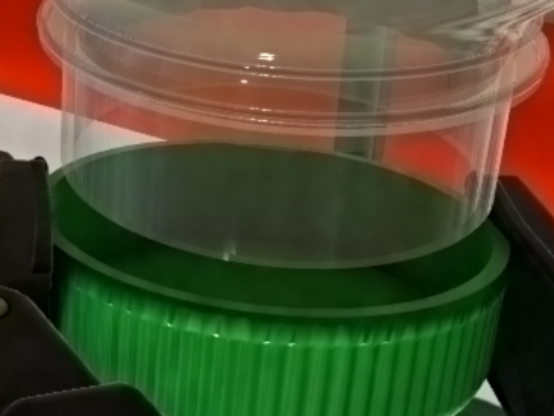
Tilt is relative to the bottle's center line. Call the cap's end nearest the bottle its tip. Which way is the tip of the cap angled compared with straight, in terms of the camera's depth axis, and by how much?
Away from the camera, 7°
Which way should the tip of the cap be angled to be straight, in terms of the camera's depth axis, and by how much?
Toward the camera, 7°
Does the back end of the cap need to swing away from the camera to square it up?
Yes
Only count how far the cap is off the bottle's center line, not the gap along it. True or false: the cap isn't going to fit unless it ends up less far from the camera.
True
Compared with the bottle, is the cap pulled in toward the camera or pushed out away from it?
Pushed out
